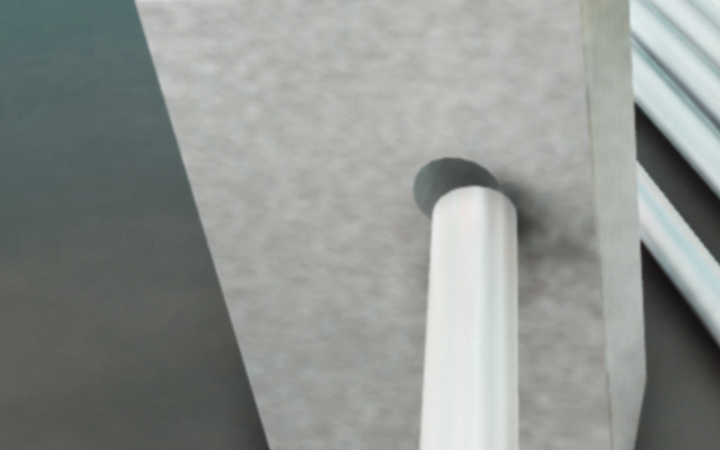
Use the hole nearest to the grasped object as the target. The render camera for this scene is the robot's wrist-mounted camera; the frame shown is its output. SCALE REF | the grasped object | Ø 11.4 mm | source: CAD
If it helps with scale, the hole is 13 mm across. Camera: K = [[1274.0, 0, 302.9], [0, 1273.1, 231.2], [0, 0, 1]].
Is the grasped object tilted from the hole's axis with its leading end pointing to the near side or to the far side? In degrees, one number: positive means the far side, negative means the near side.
-4

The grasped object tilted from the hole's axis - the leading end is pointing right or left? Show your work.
Leading end at (474, 215)
30 mm back along its center line: (470, 391)
If it were straight, that would be at (420, 366)
The difference has a component of 56.4 px right
At about 8.31 px/mm, that's 56.4 / 8.31 = 6.8 mm
Its tail end leans asin(6.8 / 30) = 13° that way, so its leading end points left
Final answer: left

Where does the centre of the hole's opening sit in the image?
(458, 195)

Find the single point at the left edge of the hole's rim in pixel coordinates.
(414, 179)

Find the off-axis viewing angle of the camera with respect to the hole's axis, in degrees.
40°

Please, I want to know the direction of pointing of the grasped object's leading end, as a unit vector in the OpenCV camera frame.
[0.11, -0.73, 0.68]

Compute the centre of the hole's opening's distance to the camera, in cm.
18.1 cm

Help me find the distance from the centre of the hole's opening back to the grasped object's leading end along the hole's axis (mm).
3.7 mm

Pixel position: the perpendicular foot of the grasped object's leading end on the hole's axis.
(452, 211)

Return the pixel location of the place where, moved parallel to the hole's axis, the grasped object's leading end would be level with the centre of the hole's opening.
(480, 199)
